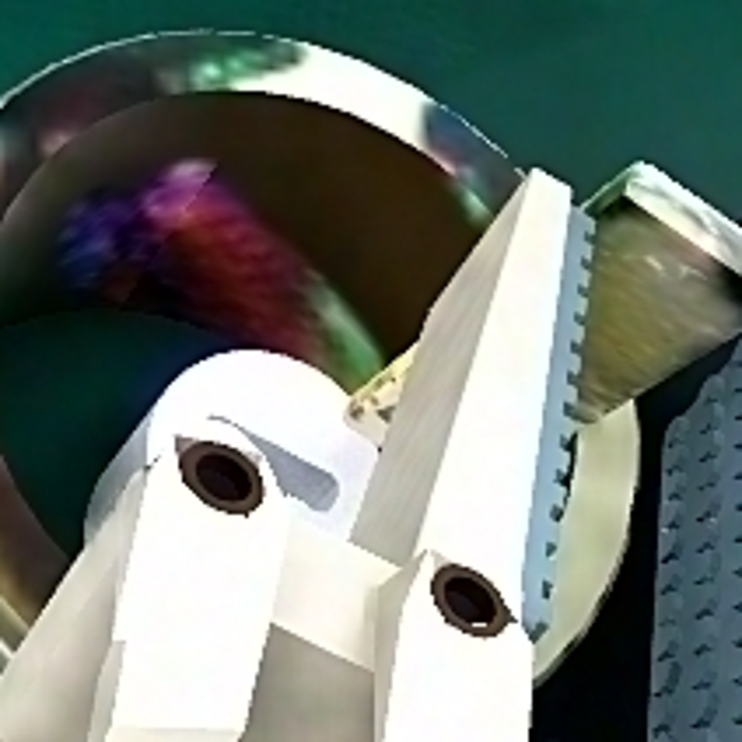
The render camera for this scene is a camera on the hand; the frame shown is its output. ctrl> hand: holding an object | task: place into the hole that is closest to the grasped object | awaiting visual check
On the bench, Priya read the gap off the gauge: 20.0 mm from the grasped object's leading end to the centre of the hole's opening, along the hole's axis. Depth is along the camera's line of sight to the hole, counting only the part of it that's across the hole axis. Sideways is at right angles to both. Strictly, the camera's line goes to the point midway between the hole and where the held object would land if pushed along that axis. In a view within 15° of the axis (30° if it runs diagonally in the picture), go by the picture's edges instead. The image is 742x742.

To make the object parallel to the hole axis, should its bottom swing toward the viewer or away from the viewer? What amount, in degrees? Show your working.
If it were straight, the object would be seen about 34° from end-on
It's seen about 25° from end-on
Its rear end leans 34 - 25 = 9° toward the viewer, so its bottom points away from the viewer
Answer: Toward, 9°
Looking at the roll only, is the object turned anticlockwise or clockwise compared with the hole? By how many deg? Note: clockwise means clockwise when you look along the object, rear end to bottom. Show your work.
Across its bottom, its midline runs from (343, 407) to (472, 491)
Matched to the hole, that would run from (340, 412) to (474, 485)
So it's rolled about 5° clockwise
Answer: Clockwise, 5°
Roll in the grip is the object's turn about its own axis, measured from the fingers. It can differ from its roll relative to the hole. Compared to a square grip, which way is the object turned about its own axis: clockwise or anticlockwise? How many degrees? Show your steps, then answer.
Across its bottom, its midline runs from (343, 407) to (472, 491)
Square in the fingers, that would run from (340, 414) to (475, 483)
So it's rolled about 7° clockwise
Answer: Clockwise, 7°
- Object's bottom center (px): (408, 449)
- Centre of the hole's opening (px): (268, 463)
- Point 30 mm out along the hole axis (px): (356, 366)
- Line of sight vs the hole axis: 31°
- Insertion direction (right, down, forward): [-0.44, 0.51, 0.74]
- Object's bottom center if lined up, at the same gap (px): (325, 400)
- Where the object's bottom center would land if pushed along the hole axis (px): (347, 509)
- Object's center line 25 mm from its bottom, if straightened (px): (495, 364)
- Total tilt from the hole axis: 10°
